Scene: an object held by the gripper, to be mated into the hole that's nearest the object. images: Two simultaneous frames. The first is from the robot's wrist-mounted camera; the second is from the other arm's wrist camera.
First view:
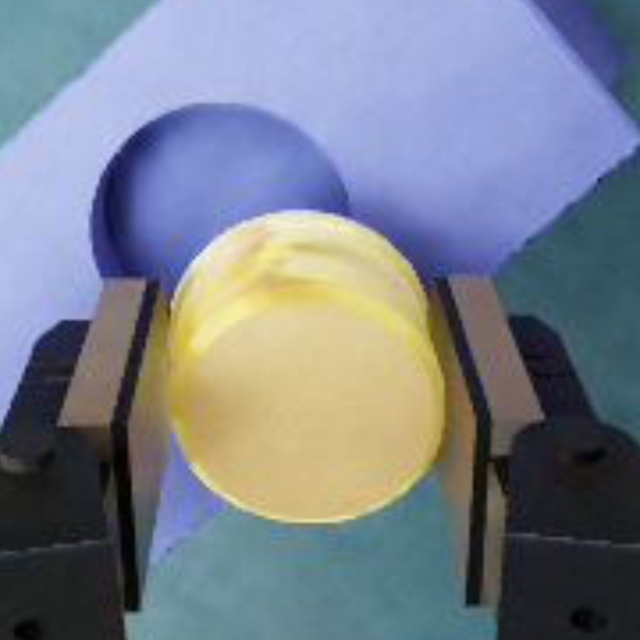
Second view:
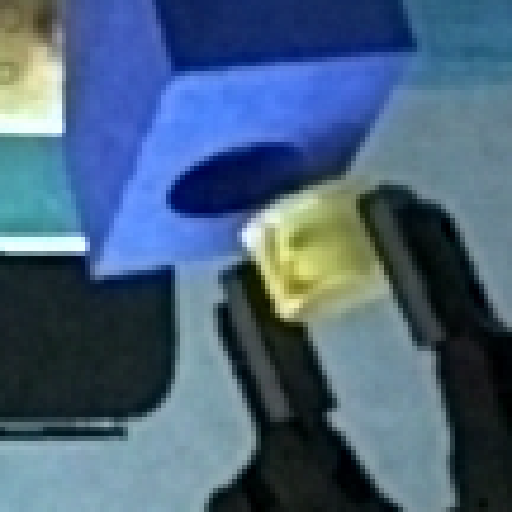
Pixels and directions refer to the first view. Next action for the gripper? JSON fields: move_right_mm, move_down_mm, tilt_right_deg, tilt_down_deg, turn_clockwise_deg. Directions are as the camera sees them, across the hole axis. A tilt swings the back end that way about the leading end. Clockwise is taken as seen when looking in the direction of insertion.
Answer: {"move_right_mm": -10.2, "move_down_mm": -11.0, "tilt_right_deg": -1, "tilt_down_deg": -9, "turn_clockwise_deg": 0}
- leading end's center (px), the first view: (300, 329)
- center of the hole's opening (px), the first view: (221, 231)
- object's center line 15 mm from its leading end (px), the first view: (303, 383)
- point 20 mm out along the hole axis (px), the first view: (213, 265)
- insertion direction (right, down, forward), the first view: [-0.03, -0.24, 0.97]
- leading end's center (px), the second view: (308, 207)
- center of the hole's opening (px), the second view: (237, 181)
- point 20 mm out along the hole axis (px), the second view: (260, 259)
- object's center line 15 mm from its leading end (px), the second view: (332, 266)
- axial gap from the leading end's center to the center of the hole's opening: 0.91 cm
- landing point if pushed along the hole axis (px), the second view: (298, 173)
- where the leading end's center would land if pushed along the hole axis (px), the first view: (299, 311)

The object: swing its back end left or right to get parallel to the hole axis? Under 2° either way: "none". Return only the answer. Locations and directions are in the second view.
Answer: left
